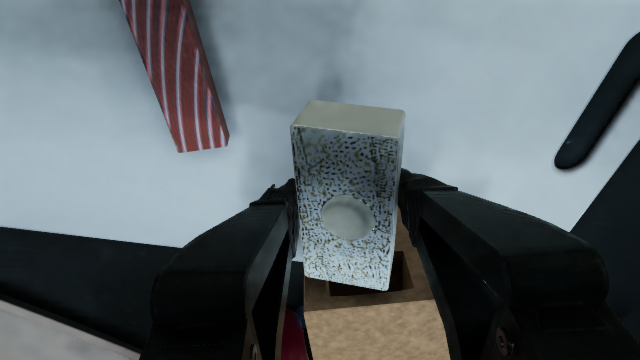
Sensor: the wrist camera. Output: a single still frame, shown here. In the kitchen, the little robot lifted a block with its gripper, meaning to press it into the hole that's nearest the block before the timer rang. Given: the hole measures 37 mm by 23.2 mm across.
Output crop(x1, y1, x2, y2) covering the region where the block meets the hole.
crop(220, 40, 540, 360)
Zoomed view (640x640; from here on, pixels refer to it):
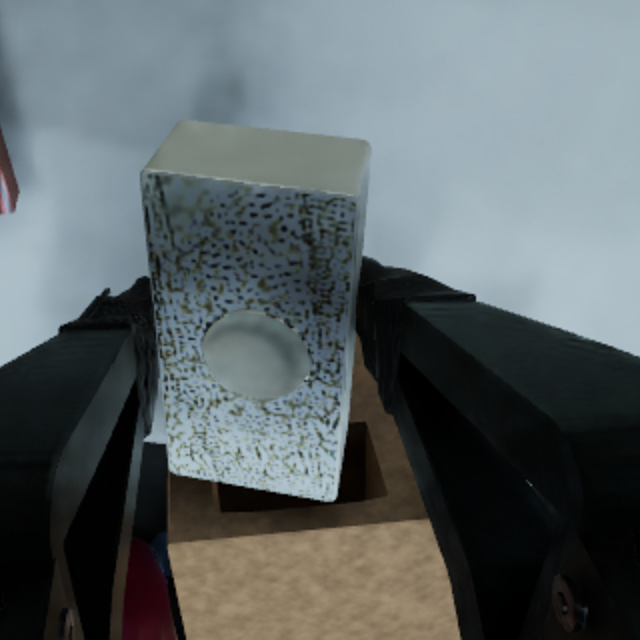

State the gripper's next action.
Tilt the block's tail end 4° to the left, pivoting on its leading end. Roll it 17° anticlockwise, as seen from its tail end. Shift the block 7 mm to the right and 1 mm toward the viewer. Then slide it straight in.

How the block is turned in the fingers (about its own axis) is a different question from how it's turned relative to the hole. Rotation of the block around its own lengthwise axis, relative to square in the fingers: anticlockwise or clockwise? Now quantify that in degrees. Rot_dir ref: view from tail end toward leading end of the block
clockwise, 17°
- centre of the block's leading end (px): x=260, y=451
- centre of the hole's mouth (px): x=294, y=466
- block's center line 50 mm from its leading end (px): x=259, y=262
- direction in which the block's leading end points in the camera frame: [0.05, 0.82, 0.56]
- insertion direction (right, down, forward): [0.11, 0.83, 0.55]
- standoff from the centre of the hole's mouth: 5 mm
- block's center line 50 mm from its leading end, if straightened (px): x=242, y=261
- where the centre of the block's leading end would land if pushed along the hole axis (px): x=261, y=465
